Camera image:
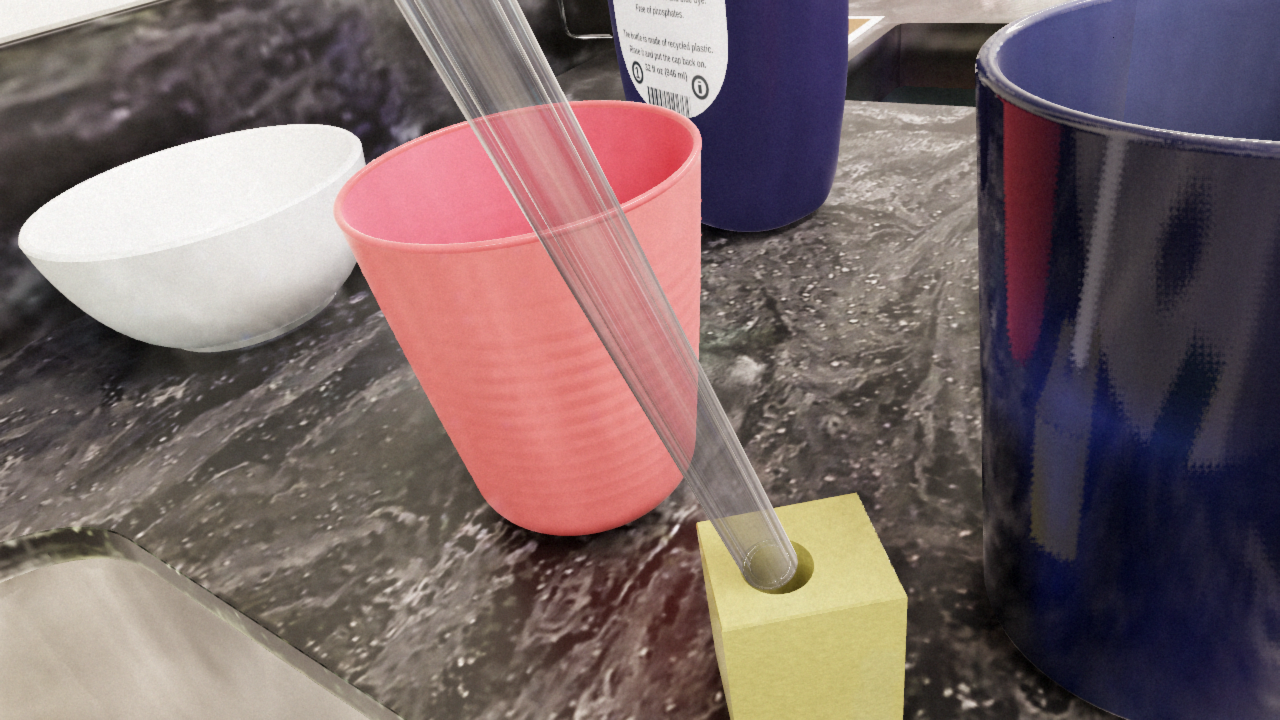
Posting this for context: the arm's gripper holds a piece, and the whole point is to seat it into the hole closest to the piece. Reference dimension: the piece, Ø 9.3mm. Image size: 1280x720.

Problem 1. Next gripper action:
Tilt the piece's tail end 13° right and 12° away from the camera, pivoting on its leading end. Shift the piece 1 mm right and 1 mm away from the camera. Then guide it straight in.
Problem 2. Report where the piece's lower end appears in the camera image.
(769, 564)
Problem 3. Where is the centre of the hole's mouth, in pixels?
(776, 565)
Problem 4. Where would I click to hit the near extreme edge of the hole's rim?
(779, 594)
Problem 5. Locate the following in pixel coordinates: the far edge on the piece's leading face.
(766, 539)
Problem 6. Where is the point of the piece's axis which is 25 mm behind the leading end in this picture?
(722, 479)
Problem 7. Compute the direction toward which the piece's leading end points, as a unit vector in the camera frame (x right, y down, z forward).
[0.37, 0.65, 0.66]
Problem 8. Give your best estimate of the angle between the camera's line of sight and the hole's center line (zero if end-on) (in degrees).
42
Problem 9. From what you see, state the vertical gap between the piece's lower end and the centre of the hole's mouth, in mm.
1
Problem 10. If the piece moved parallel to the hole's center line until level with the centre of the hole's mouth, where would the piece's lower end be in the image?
(770, 570)
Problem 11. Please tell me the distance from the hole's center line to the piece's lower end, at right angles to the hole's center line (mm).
2
